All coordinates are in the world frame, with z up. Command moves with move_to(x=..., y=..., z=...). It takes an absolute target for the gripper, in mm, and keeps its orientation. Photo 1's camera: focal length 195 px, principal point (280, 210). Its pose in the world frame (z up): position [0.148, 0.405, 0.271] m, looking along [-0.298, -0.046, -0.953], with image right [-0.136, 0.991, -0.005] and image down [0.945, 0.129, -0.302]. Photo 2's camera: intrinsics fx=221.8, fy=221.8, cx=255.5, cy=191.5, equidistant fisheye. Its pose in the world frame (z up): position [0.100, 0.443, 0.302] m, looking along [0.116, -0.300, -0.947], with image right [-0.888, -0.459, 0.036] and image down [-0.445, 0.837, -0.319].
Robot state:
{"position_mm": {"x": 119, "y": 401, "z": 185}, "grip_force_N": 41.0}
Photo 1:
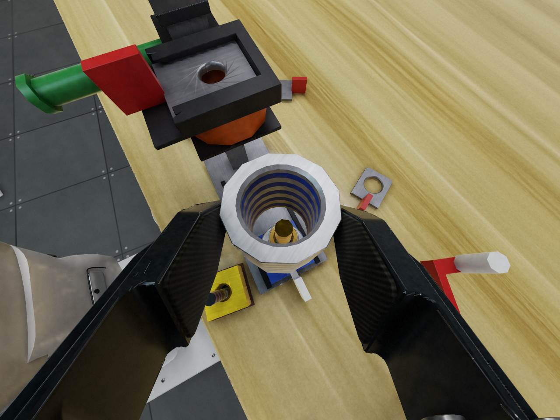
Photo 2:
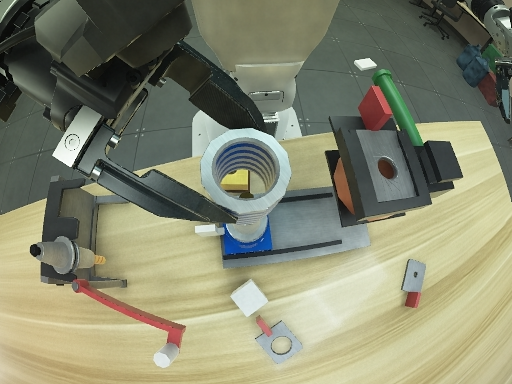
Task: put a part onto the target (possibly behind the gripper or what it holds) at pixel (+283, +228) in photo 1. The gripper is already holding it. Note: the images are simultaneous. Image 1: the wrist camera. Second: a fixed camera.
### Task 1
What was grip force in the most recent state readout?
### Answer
41.0 N
